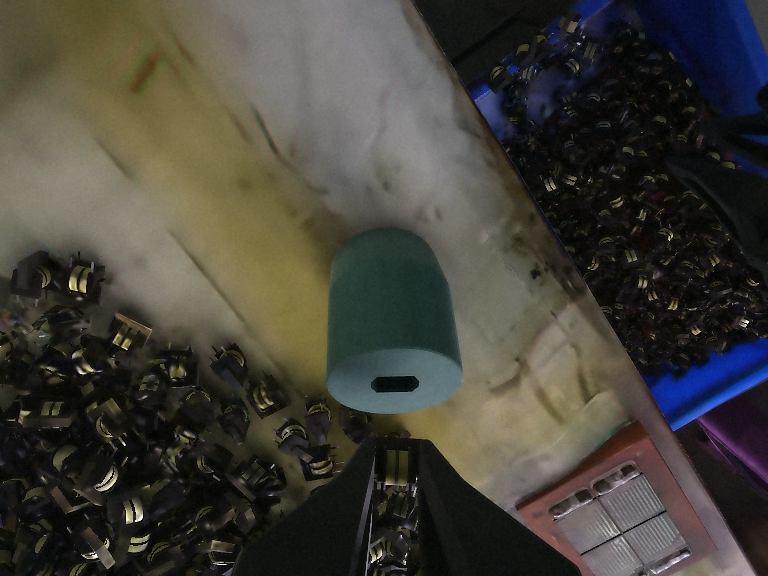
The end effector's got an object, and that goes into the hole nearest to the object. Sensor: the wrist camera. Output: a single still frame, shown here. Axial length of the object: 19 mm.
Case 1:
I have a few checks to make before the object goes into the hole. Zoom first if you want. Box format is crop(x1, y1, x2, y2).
crop(290, 370, 480, 560)
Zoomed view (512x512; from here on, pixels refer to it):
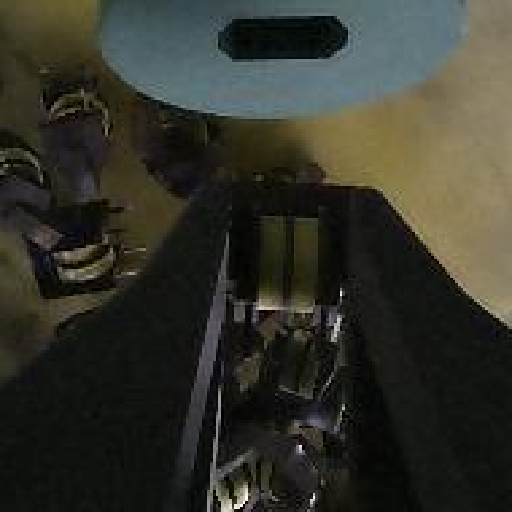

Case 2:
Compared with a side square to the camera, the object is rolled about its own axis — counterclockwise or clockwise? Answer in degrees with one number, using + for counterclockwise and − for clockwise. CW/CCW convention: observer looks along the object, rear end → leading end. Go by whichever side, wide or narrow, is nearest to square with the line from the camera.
-2.2

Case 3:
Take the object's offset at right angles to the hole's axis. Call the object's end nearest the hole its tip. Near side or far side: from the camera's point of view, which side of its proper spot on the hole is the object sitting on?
Far side

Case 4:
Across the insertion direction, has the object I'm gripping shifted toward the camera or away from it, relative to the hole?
It has shifted away from the camera.

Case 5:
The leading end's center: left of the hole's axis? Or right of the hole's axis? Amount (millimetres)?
0 mm

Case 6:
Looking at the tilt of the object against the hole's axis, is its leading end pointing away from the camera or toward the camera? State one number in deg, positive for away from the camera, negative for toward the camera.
-4.1

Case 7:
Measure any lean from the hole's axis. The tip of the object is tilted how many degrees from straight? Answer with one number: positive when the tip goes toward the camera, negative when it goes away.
+4.1°

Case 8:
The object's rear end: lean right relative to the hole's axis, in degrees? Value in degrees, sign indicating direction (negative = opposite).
-5.4

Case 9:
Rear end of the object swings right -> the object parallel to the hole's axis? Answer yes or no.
Yes

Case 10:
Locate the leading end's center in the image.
(289, 186)

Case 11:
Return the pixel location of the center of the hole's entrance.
(283, 39)

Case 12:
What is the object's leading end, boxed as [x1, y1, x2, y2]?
[224, 178, 355, 194]

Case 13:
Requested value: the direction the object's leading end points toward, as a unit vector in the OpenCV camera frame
[0.05, -0.83, 0.56]

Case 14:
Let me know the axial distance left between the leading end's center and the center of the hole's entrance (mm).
16 mm

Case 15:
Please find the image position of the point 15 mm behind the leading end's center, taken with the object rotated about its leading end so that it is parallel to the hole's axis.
(297, 316)

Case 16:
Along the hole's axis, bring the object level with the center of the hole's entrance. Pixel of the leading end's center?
(281, 59)

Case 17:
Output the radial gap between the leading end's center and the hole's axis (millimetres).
5 mm
